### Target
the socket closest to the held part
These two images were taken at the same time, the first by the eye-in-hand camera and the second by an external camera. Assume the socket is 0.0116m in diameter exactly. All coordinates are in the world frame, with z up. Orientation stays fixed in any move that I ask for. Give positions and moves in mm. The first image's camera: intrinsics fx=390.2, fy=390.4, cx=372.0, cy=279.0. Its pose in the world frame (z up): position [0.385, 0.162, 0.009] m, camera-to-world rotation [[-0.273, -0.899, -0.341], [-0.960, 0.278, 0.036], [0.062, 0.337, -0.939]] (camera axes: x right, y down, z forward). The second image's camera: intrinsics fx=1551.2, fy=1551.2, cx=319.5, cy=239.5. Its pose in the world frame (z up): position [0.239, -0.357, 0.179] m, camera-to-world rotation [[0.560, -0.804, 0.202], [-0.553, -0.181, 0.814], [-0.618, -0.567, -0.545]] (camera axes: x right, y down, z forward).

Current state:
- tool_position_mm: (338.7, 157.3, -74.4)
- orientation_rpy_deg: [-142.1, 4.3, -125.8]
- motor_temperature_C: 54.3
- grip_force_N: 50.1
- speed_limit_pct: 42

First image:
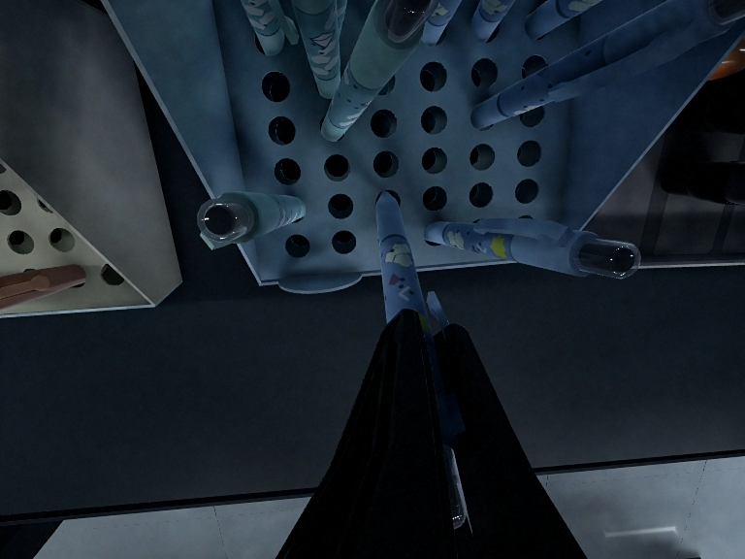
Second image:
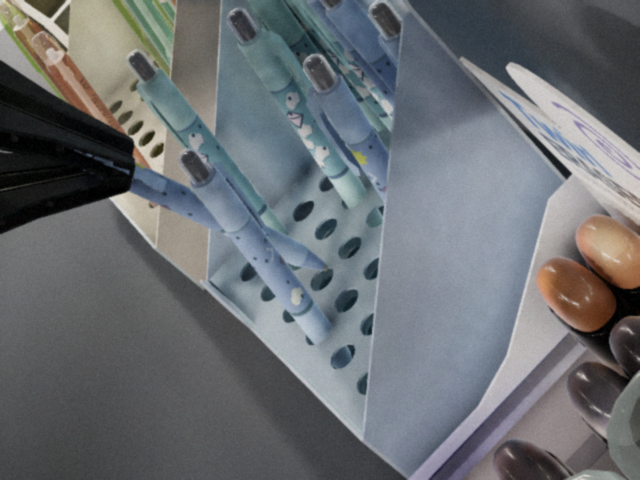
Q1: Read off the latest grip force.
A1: 50.1 N

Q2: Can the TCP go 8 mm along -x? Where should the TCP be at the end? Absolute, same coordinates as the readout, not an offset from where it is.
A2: (330.7, 157.3, -74.4)
